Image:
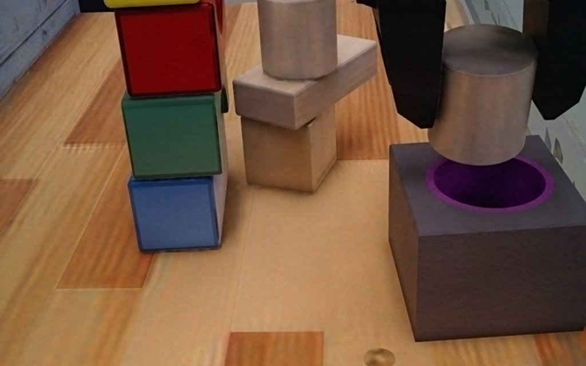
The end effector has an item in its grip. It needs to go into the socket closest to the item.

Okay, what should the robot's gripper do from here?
Swing the item's tail end 9 degrees to the far side, pivoting on its leading end. Shift the item 5 mm right and 6 mm to the near side. Then push it straight in.
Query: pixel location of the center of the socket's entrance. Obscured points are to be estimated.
[488, 179]
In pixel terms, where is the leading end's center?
[475, 137]
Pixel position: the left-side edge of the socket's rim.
[433, 175]
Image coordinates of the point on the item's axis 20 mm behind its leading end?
[481, 79]
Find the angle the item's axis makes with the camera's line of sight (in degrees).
55
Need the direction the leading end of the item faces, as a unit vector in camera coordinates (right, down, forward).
[0.05, 0.78, 0.63]
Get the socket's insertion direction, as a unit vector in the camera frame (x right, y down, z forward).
[0.05, 0.87, 0.50]
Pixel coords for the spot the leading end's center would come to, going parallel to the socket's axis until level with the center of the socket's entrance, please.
[473, 169]
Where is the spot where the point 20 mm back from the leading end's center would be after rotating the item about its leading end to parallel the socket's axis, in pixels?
[479, 74]
